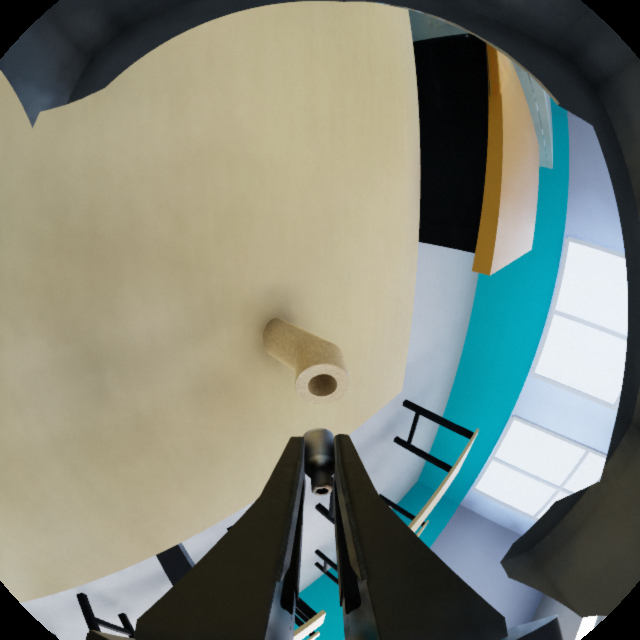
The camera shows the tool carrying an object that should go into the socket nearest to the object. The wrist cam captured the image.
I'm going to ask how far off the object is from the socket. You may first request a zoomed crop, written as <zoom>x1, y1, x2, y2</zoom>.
<zoom>190, 340, 400, 550</zoom>
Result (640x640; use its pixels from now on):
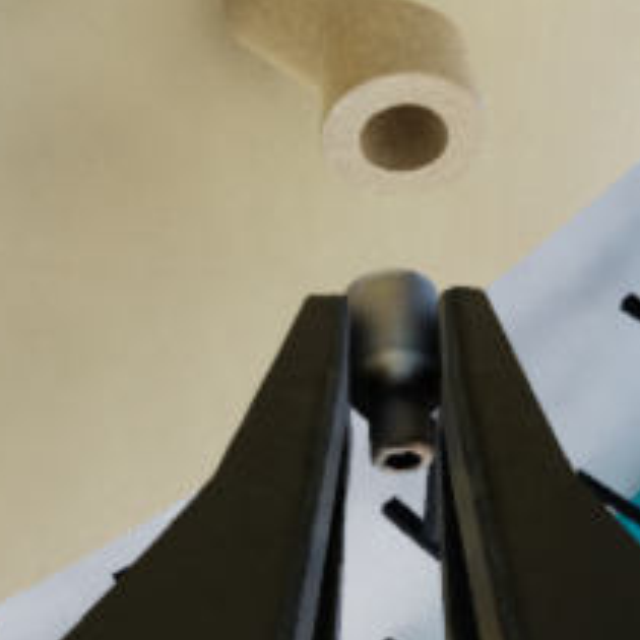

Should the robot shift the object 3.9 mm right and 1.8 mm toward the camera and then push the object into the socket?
Yes. It's already straight, so go ahead.

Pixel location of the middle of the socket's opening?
(404, 139)

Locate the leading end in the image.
(389, 295)

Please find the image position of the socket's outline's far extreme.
(406, 171)

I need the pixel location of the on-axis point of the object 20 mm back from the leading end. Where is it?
(401, 434)

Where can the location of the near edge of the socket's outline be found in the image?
(401, 104)

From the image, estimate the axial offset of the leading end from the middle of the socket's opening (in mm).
26.9 mm

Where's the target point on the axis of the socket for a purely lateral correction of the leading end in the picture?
(420, 283)

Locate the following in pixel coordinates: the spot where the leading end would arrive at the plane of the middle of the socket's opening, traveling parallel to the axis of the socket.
(377, 150)

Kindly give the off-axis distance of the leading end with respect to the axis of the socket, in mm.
4.3 mm
